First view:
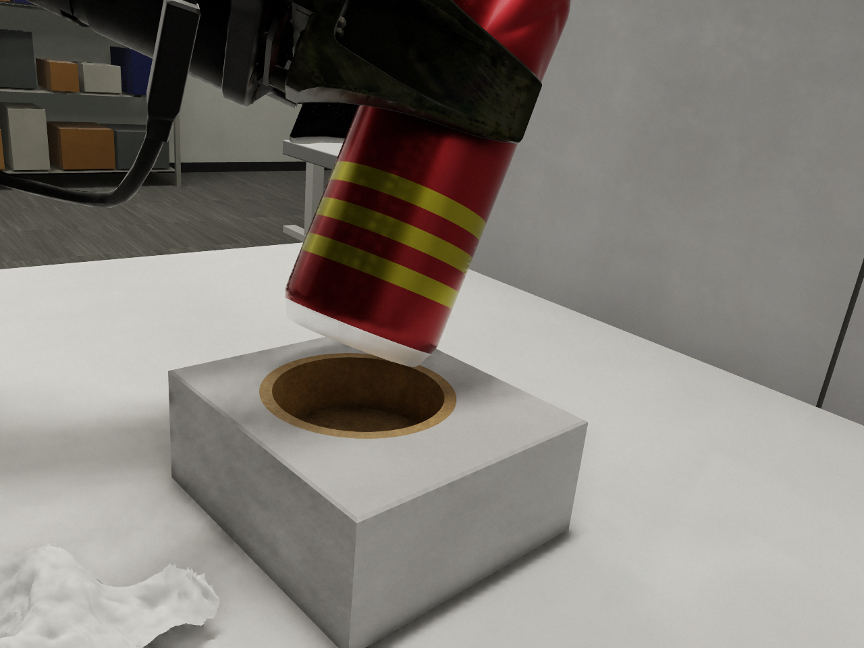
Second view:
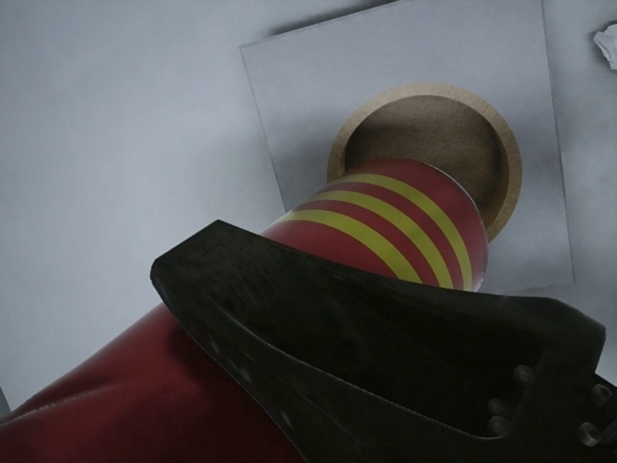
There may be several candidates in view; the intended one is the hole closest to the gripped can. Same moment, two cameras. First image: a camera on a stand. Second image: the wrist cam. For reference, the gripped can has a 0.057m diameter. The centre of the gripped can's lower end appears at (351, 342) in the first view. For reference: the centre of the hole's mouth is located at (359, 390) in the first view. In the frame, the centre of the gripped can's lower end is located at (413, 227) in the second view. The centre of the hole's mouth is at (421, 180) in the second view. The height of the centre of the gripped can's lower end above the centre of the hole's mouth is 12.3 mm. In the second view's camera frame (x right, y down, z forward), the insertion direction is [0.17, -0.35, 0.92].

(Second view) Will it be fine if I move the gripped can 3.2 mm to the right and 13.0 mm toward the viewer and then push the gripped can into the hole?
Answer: Not yet. Swing the gripped can's back end 25° to the right and 7° toward the viewer, pivoting on its leading end. Then make that move, and push it straight in.
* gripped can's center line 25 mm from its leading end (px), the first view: (378, 277)
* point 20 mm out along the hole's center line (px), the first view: (362, 336)
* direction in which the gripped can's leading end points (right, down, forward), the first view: [-0.37, 0.93, -0.01]
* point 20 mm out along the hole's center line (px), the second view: (422, 197)
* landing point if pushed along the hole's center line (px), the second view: (413, 216)
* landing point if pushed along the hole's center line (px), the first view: (350, 374)
